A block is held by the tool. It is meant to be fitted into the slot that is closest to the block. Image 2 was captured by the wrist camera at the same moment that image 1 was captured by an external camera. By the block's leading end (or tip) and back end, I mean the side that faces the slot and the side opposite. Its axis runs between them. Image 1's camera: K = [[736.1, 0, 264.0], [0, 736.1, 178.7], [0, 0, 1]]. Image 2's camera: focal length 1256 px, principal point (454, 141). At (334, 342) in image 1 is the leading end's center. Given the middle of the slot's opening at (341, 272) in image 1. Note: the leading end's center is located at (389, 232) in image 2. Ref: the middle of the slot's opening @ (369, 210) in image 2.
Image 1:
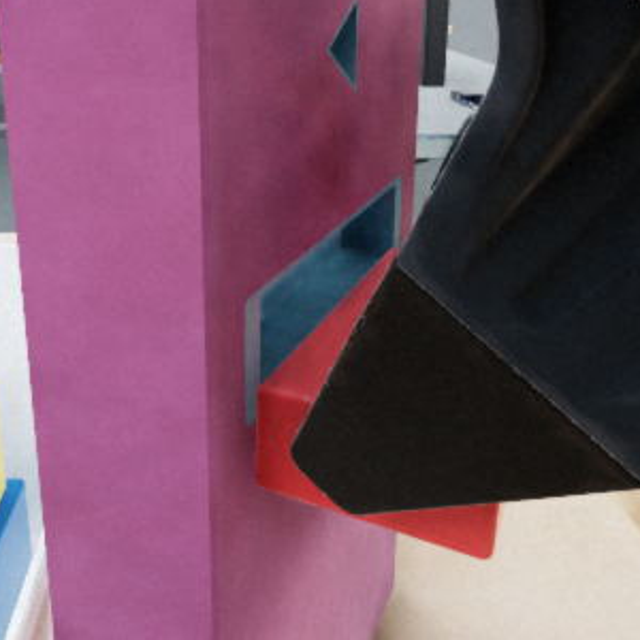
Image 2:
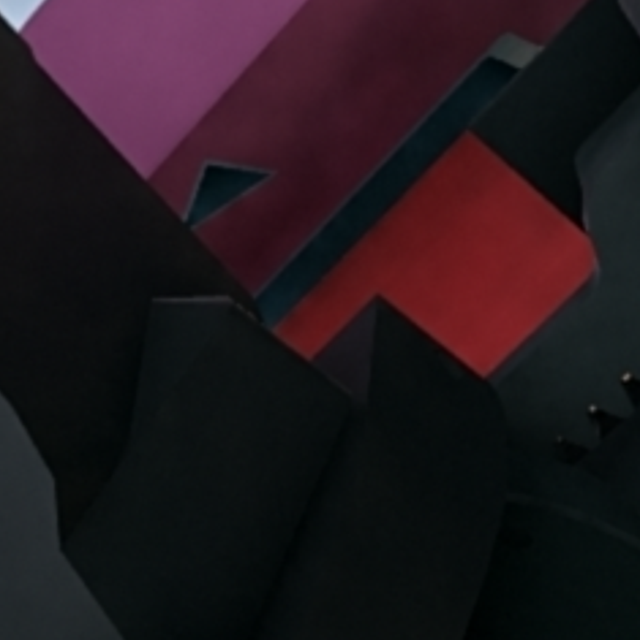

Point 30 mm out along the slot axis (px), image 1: (533, 305)
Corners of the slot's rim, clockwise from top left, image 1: (260, 297), (395, 183), (392, 257), (260, 406)
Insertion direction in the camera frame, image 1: [-0.90, -0.11, 0.42]
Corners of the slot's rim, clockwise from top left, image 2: (487, 54), (530, 72), (267, 343), (208, 347)
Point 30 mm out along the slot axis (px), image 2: (492, 365)
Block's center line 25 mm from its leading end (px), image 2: (487, 353)
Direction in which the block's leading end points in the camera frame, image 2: [-0.61, -0.70, 0.37]
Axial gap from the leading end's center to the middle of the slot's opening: 0.3 mm
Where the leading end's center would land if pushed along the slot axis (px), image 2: (388, 230)
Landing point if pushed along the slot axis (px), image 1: (332, 342)
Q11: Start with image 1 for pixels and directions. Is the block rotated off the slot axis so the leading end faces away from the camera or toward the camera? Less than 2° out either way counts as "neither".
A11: neither
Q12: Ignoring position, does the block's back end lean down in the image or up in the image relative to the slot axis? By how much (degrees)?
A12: Down, 1°
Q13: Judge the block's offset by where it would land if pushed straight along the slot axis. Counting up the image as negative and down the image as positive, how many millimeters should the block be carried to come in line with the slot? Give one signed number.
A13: -11.5 mm
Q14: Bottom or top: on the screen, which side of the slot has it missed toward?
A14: bottom
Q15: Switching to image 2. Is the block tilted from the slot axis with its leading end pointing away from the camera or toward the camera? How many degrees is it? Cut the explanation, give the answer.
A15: Toward, 1°
